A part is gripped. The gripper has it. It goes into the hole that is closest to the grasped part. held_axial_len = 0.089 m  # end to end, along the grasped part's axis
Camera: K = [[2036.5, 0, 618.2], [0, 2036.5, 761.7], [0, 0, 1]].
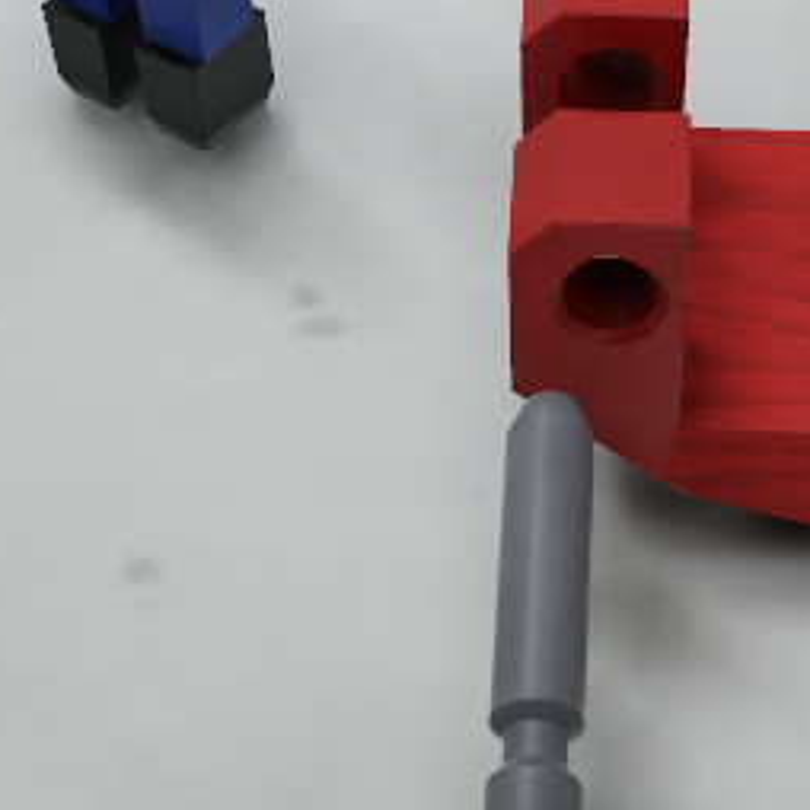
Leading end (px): (551, 406)
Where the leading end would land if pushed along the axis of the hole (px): (561, 148)
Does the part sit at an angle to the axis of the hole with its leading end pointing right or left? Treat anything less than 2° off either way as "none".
none
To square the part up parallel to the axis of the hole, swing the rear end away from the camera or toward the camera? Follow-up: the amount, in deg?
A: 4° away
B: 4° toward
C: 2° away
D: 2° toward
D
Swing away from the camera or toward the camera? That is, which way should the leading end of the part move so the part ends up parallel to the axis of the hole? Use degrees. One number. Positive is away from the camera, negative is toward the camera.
2
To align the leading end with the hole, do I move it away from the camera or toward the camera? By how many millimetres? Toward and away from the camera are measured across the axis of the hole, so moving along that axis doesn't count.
Toward, 7.3 mm
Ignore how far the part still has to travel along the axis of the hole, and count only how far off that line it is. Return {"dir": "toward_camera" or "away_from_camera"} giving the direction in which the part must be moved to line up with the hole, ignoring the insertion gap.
{"dir": "toward_camera"}
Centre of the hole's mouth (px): (612, 90)
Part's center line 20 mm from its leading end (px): (543, 585)
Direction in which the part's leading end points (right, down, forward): [0.02, -0.86, 0.51]
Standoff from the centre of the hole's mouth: 34.7 mm
